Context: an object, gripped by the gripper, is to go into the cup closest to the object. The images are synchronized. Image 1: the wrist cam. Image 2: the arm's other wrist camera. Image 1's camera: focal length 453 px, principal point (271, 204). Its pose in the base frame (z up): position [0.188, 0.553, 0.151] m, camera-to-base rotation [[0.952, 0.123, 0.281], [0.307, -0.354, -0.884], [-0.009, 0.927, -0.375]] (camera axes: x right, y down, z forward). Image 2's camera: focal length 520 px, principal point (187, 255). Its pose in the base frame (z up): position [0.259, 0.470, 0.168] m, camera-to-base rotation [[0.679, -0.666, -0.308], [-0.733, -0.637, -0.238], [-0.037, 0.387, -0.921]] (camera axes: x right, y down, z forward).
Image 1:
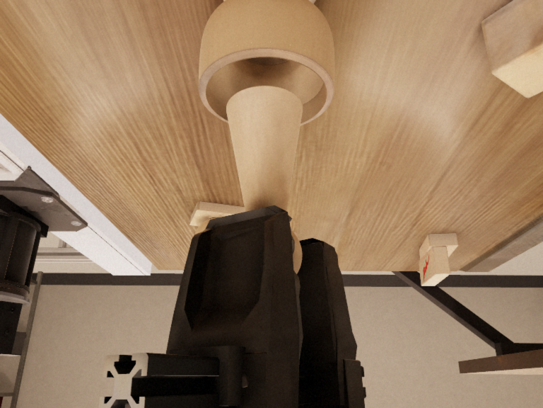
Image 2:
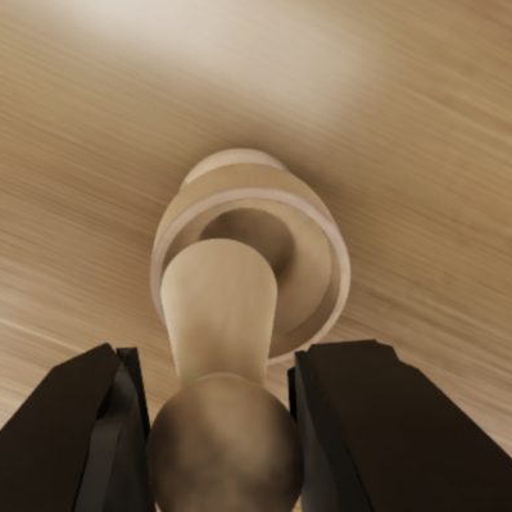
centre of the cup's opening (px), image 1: (266, 96)
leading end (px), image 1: (264, 109)
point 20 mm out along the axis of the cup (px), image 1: (265, 146)
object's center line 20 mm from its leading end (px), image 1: (265, 163)
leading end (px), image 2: (218, 292)
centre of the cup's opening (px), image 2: (249, 284)
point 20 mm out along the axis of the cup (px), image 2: (256, 327)
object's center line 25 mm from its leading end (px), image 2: (220, 354)
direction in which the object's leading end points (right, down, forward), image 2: [0.04, -0.36, 0.93]
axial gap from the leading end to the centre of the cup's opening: 10.7 mm
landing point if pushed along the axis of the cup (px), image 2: (217, 272)
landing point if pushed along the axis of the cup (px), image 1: (265, 82)

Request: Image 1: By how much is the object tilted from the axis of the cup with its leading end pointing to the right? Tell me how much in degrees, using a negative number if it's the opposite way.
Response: -2

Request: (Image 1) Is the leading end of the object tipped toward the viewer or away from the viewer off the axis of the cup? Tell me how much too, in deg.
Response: 1° away

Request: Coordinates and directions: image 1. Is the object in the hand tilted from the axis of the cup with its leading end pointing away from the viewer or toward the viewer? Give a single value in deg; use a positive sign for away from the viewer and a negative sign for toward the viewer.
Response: +1

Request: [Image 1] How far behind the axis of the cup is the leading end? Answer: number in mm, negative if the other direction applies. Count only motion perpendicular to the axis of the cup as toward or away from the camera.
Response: -8.2
